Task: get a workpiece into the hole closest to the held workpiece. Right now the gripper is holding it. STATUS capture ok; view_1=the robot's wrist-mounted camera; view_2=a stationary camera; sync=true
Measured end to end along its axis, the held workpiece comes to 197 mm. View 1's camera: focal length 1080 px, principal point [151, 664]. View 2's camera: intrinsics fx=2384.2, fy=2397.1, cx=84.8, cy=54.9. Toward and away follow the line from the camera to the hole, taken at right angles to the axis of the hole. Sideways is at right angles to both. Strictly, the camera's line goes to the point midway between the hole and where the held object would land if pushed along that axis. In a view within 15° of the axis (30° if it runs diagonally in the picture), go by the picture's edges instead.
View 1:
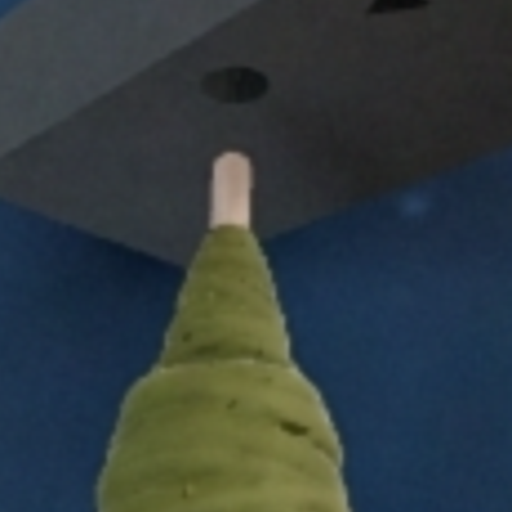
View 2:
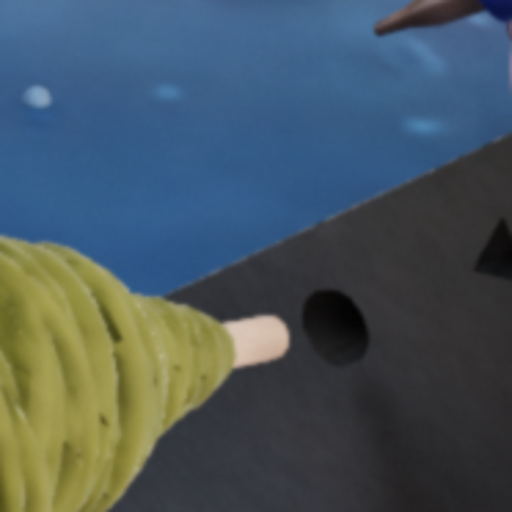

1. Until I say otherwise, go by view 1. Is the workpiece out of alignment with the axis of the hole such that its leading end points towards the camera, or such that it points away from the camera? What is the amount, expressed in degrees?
Away, 13 deg

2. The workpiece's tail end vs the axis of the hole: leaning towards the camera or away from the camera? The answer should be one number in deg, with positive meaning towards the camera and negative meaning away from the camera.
+13

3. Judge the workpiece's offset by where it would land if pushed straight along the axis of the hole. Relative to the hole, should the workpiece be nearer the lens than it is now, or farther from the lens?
Farther

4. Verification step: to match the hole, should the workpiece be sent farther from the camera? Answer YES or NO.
YES
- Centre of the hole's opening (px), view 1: [234, 85]
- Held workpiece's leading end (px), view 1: [232, 162]
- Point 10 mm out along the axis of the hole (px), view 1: [231, 169]
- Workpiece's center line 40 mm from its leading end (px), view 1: [220, 482]
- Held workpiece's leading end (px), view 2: [273, 336]
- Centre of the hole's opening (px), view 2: [335, 327]
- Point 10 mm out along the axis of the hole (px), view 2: [271, 359]
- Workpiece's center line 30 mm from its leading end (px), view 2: [75, 377]
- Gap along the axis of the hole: 10.6 mm
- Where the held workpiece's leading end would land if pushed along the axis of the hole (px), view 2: [341, 303]
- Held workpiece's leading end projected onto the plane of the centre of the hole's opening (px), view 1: [235, 72]

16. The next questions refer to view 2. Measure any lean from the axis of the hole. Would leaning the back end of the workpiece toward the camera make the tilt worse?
Yes

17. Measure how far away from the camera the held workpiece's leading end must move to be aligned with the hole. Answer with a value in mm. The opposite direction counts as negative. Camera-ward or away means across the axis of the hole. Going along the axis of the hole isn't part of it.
+2.3
